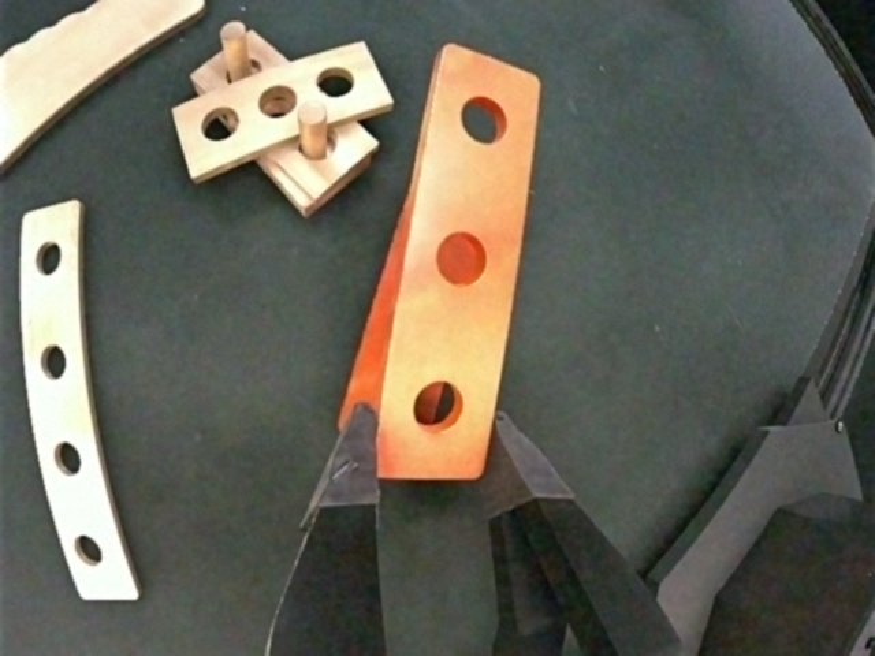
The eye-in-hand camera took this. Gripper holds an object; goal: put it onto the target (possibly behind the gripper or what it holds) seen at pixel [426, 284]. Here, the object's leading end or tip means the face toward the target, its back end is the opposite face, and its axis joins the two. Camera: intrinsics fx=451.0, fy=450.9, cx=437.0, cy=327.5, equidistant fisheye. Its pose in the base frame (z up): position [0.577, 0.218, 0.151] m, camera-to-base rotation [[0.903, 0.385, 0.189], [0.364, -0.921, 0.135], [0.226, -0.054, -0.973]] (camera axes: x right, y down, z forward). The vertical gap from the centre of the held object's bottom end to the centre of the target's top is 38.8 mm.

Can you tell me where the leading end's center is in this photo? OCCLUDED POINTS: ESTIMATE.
(456,262)
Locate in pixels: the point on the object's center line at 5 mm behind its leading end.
(465,261)
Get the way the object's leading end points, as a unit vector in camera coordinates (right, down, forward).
[-0.35, -0.12, 0.93]
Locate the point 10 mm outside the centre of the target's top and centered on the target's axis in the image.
(433,279)
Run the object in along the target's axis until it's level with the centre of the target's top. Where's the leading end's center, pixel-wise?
(425,284)
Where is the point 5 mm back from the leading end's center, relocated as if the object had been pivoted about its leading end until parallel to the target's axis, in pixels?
(462,257)
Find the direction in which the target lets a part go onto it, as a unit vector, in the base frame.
[0.00, 0.00, -1.00]
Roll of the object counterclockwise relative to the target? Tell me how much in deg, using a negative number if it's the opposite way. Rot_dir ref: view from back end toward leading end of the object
9.2
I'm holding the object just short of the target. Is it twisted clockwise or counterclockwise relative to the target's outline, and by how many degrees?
Counterclockwise, 9.2 degrees.
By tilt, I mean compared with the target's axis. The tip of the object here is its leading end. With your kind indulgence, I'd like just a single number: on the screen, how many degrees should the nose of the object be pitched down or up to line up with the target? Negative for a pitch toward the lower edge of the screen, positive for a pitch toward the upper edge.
-9.8°
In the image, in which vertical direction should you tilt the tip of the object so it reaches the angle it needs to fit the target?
Down
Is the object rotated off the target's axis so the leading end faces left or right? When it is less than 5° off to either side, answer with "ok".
left
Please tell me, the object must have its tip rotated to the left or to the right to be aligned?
To the right.
